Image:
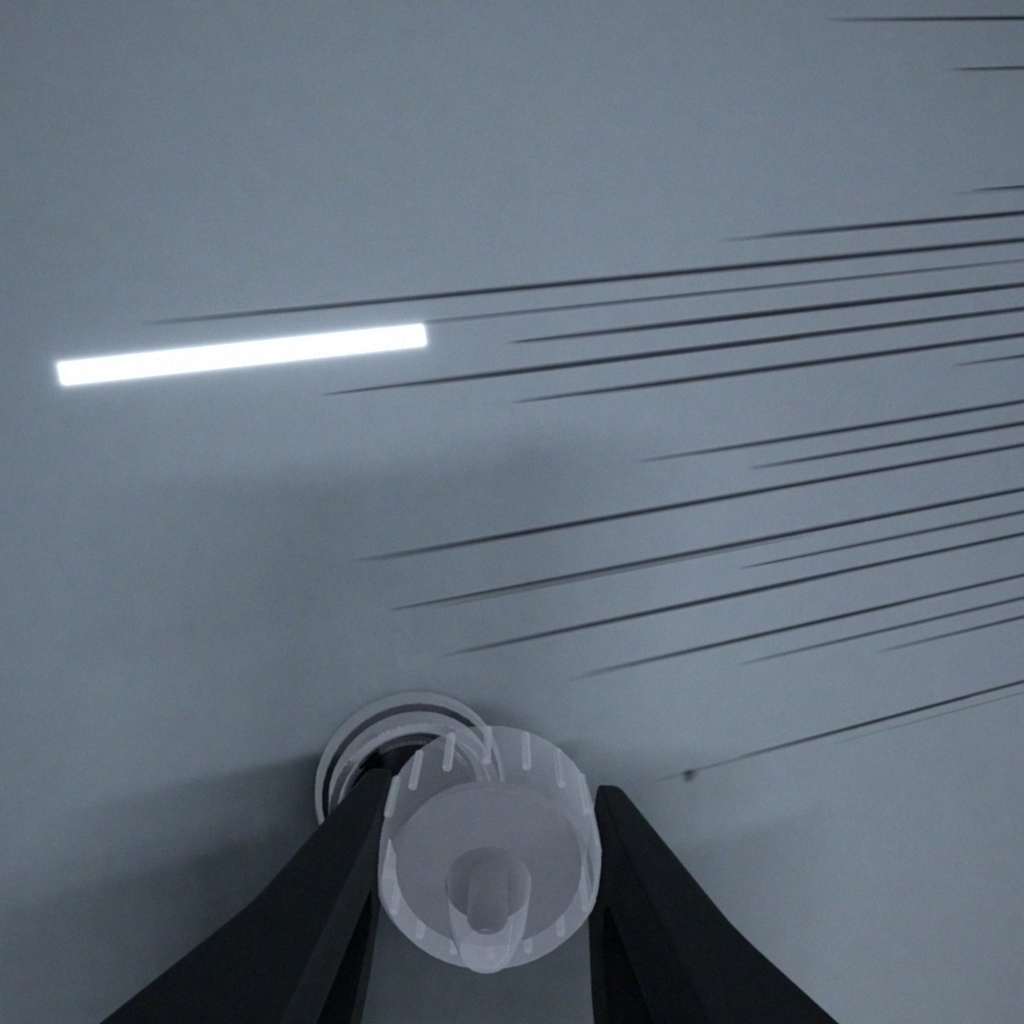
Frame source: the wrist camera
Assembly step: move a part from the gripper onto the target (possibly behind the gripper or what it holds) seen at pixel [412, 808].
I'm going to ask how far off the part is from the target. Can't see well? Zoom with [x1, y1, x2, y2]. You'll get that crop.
[280, 644, 660, 1024]
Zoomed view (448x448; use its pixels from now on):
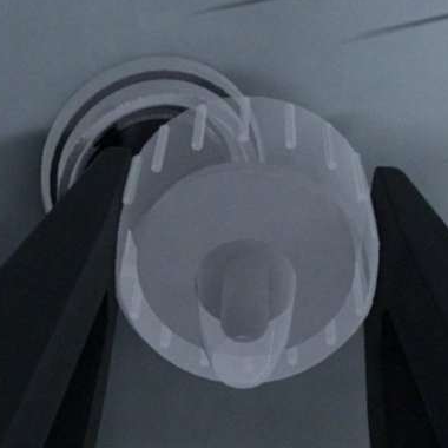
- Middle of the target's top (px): (155, 194)
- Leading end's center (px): (247, 206)
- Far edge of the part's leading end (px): (282, 310)
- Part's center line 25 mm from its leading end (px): (242, 375)
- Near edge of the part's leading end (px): (210, 96)
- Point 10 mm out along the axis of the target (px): (165, 236)
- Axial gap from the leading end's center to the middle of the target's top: 5.5 mm
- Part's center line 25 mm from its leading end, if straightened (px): (304, 337)
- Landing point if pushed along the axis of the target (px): (238, 185)
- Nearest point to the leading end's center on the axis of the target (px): (160, 216)
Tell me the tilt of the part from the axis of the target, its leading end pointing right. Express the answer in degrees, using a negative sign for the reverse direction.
15
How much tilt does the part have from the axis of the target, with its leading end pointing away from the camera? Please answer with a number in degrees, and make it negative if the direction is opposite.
-4
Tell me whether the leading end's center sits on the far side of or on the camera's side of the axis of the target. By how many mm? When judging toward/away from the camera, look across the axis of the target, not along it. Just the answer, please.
Far side, 3.2 mm
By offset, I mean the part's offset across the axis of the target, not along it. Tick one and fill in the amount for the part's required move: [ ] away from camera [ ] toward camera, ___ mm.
Toward camera, 3.2 mm
